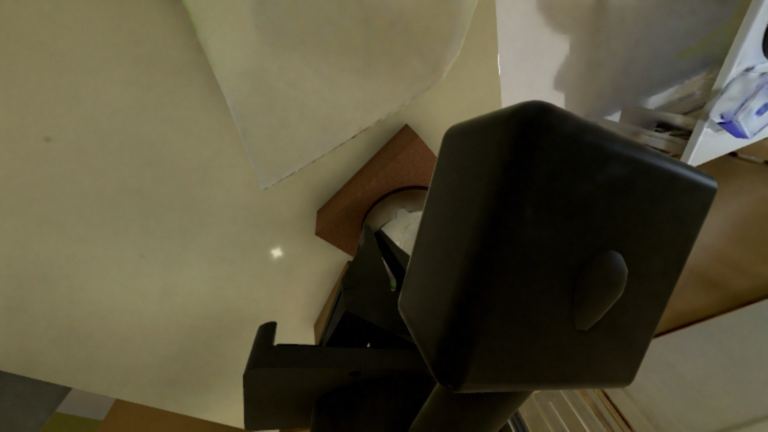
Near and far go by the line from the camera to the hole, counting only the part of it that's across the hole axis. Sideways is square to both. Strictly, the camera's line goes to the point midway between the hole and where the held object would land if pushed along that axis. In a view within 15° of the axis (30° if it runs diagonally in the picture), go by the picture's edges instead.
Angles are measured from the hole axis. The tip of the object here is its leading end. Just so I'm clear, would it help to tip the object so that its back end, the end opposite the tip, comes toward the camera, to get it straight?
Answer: No
